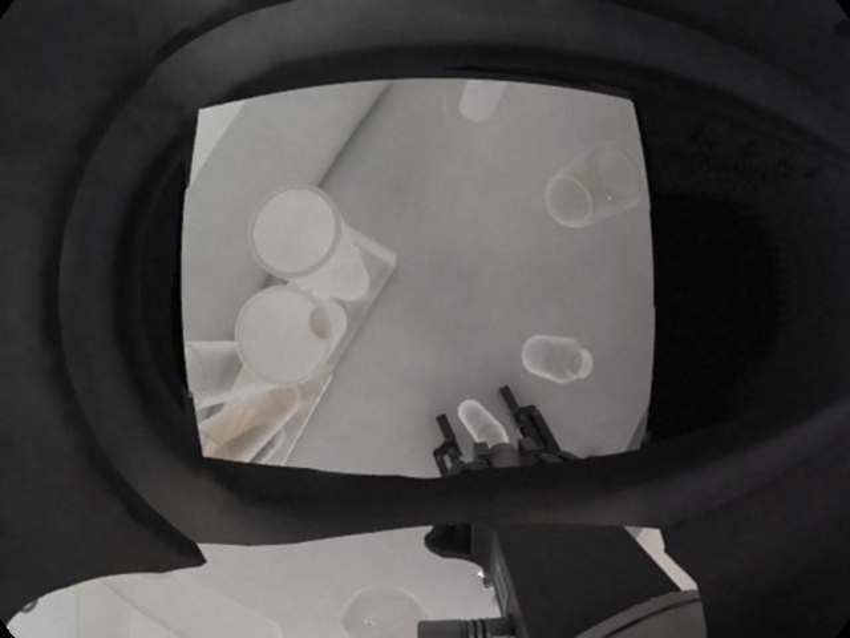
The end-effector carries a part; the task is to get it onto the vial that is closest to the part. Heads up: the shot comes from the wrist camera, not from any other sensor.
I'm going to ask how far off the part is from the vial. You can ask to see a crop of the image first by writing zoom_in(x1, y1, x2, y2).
zoom_in(440, 380, 580, 520)
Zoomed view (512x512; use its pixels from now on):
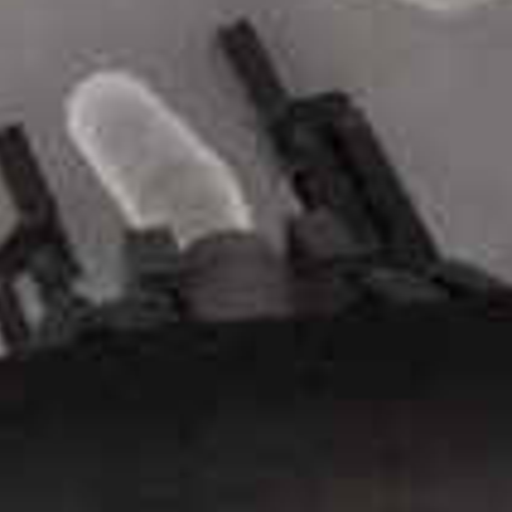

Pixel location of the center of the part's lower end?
(224, 283)

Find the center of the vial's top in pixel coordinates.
(208, 230)

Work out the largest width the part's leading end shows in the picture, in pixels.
126 px

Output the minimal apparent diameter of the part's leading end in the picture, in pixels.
106 px

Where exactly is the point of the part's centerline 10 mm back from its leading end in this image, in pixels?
(237, 310)

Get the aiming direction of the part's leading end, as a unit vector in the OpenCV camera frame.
[0.00, -0.06, 1.00]

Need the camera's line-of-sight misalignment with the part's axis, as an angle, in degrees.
28°

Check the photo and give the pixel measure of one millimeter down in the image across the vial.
5.4

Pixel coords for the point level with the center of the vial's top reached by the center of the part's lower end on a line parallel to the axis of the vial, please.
(197, 250)

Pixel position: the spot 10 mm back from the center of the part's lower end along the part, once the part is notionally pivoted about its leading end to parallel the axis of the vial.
(243, 306)

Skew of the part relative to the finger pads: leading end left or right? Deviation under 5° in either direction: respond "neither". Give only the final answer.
neither

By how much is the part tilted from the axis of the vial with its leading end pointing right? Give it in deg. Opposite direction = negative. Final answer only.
5

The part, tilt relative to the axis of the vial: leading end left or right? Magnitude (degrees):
Right, 5°

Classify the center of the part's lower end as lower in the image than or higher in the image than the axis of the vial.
Lower
